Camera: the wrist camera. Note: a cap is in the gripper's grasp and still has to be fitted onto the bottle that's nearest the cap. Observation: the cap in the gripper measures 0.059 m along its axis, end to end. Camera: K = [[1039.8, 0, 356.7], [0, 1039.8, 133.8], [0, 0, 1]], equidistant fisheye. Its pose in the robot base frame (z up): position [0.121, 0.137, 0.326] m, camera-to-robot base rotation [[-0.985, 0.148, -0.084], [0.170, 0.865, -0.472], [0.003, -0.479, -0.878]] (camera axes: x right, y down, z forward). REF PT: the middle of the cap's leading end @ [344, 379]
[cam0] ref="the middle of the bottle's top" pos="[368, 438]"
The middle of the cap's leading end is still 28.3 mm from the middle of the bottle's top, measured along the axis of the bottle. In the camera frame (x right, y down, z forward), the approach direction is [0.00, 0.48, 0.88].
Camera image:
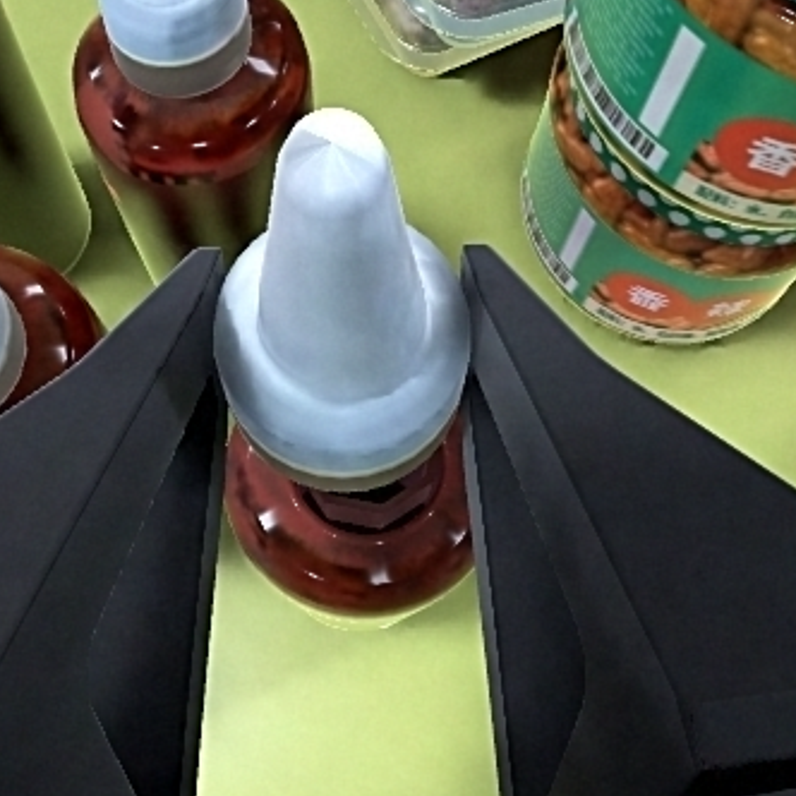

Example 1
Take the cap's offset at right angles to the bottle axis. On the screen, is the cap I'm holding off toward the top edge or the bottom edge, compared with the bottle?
top

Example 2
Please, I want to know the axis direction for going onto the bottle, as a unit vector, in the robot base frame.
[0.00, 0.00, -1.00]
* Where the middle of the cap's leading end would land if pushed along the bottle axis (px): [346, 429]
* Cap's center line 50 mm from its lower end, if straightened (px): [338, 205]
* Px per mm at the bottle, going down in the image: 6.7

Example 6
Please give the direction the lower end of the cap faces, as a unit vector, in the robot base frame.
[0.00, 0.01, -1.00]
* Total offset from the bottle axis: 4 mm
